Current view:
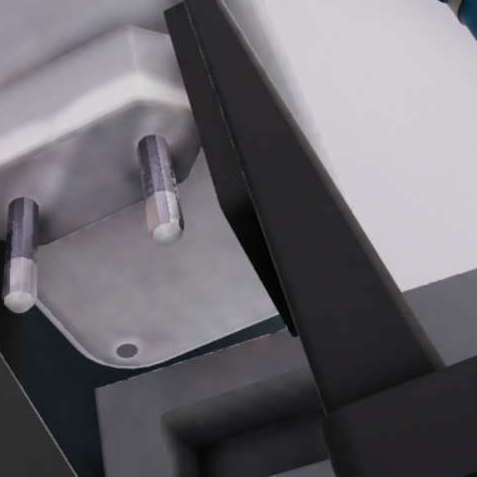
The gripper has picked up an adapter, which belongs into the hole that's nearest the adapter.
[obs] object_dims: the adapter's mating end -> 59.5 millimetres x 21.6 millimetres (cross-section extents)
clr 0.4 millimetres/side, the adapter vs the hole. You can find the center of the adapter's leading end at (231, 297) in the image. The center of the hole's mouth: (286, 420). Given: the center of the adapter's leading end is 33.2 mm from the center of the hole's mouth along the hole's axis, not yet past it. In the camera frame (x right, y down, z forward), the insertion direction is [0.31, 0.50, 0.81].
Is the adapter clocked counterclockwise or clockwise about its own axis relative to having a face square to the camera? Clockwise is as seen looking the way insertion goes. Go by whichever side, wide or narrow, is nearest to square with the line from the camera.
clockwise
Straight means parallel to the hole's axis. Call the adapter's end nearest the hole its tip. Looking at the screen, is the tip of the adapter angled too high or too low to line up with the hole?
Too low
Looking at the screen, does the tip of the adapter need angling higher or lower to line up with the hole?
Higher
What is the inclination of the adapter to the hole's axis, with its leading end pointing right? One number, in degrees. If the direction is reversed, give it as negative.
+7.5
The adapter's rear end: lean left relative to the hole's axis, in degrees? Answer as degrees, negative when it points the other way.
+7.5
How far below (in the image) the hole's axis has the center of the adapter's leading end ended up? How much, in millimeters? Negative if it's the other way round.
-16.4
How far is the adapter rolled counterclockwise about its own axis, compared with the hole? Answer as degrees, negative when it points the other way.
+2.4
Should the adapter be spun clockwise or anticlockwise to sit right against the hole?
clockwise
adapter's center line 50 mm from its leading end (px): (115, 118)
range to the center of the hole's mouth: 18.2 cm
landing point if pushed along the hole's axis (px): (266, 356)
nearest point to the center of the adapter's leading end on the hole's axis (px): (252, 369)
